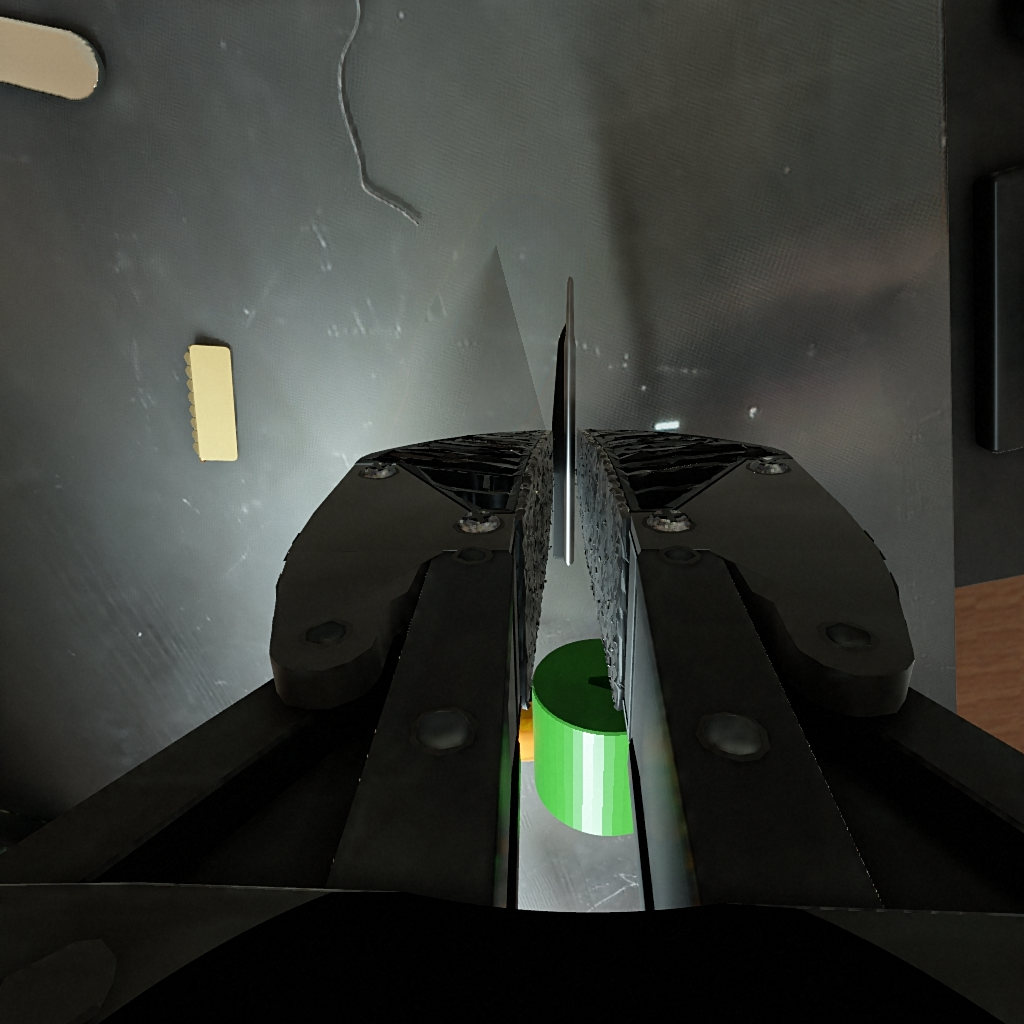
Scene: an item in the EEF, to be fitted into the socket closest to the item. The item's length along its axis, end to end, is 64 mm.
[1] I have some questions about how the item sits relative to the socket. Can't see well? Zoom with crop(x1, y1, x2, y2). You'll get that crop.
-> crop(470, 400, 800, 730)
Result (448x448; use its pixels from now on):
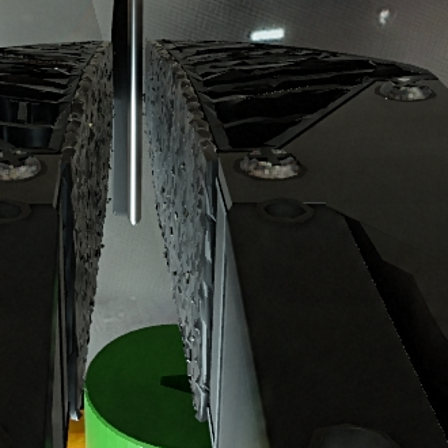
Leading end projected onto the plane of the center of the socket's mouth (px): (127, 354)
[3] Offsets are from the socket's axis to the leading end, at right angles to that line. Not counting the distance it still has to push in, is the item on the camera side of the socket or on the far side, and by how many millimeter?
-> On the far side, 7.2 mm.
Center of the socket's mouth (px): (183, 381)
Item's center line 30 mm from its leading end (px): (127, 58)
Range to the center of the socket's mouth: 16.3 cm
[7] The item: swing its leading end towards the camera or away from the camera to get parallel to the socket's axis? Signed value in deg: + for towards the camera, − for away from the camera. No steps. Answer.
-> +2
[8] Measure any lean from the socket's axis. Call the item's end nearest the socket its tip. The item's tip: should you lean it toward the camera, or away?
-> toward
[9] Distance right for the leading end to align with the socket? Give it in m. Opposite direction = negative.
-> +0.0102
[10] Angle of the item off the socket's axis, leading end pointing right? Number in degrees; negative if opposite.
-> -1
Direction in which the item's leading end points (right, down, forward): [0.03, 0.90, 0.44]
